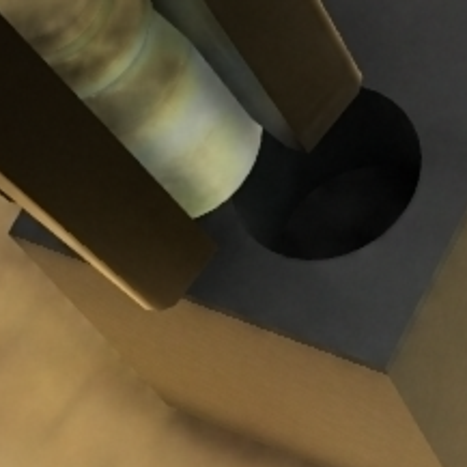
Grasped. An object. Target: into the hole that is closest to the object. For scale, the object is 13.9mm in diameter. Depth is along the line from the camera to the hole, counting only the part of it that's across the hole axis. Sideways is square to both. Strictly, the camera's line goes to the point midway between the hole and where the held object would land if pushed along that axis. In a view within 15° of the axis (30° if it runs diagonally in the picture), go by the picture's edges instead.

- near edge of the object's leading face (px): (222, 210)
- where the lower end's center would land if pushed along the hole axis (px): (230, 213)
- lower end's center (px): (185, 146)
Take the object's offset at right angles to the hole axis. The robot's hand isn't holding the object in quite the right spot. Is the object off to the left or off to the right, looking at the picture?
It's off to the left.
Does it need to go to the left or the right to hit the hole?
right
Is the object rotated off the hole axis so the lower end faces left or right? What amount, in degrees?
6 degrees right
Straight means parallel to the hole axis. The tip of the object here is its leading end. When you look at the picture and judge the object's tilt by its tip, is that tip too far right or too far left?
The tip is too far right.
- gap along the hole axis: 10 mm
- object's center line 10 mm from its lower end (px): (119, 73)
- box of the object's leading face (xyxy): [106, 66, 267, 228]
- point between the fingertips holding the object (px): (172, 128)
